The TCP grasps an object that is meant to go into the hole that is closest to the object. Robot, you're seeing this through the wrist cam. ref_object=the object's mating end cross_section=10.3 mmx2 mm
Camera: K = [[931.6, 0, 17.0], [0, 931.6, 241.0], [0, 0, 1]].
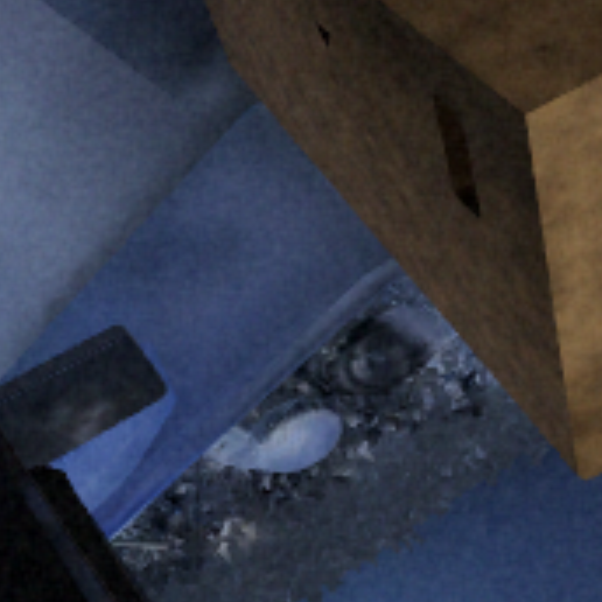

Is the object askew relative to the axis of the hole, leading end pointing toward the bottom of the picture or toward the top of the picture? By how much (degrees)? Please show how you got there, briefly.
Leading end at [148, 357]
10 mm back along its center line: [45, 413]
If it were straight, that would be at [43, 410]
The difference has a component of 3.7 px toward the bottom of the picture
At about 11.9 px/mm, that's 3.7 / 11.9 = 0.3 mm
Its back end leans asin(0.3 / 10) = 2° that way, so its leading end points toward the top of the picture
Answer: Up, 2°
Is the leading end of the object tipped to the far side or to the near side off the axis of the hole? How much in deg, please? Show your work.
If it were straight, the object would be seen about 94° from end-on
It's seen about 95° from end-on
Its back end leans 95 - 94 = 1° to the far side, so its leading end points to the near side
Answer: Near side, 1°
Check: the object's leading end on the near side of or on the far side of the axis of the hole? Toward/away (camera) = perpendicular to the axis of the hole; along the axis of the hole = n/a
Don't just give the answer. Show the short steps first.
Leading end at [148, 357], hole at [457, 158]
Gap along the axis ≈ 30.6 mm
Pushed straight in, it lands at [491, 183]
Its miss has a component of 16.5 px to the near side
Scale that way ≈ 3.99 px/mm
Offset = 16.5 / 3.99 = 4.1 mm
Answer: Near side
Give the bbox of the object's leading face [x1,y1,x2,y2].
[121, 316, 173, 396]
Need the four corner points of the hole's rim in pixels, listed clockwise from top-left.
[430, 90], [460, 116], [482, 222], [454, 194]
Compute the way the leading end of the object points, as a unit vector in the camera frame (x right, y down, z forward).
[0.86, -0.50, -0.14]
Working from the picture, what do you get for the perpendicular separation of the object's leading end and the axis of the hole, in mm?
5.1 mm
